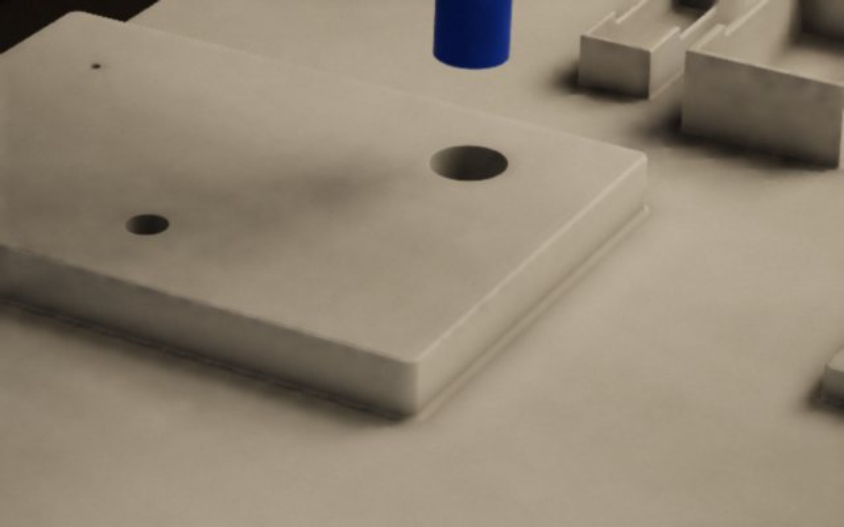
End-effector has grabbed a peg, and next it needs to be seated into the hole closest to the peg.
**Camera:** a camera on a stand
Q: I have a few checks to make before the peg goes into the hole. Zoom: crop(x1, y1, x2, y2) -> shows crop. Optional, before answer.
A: crop(300, 0, 600, 300)
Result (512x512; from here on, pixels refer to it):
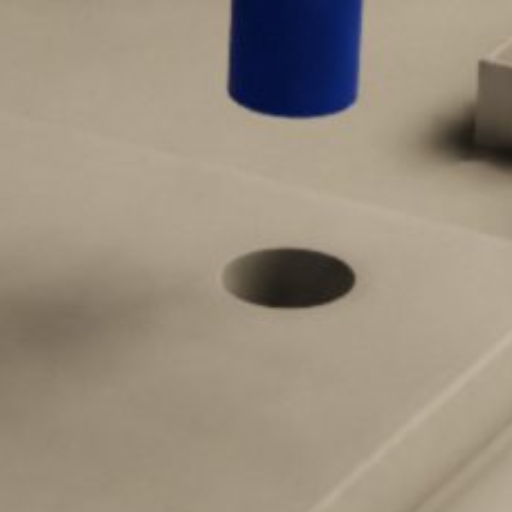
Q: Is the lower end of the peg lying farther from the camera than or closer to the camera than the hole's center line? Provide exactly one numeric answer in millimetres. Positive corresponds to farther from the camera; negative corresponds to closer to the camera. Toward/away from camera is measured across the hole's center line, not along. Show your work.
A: Leading end at (292, 96), hole at (287, 277)
Gap along the axis ≈ 23.8 mm
Pushed straight in, it lands at (288, 267)
Its miss has a component of 9.3 px farther from the camera
Scale that way ≈ 3.55 px/mm
Offset = 9.3 / 3.55 = 2.6 mm
Answer: 2.6
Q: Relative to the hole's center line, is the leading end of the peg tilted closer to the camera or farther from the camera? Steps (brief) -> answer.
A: If it were straight, the peg would be seen about 65° from end-on
It's seen about 69° from end-on
Its top leans 69 - 65 = 4° farther from the camera, so its leading end points closer to the camera
Answer: Closer
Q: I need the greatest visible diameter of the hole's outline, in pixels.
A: 134
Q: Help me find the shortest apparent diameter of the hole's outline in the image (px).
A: 59
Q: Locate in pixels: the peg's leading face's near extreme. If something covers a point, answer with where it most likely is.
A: (292, 119)
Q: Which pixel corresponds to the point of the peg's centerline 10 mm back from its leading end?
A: (296, 20)
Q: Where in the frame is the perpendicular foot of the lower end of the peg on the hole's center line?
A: (291, 105)
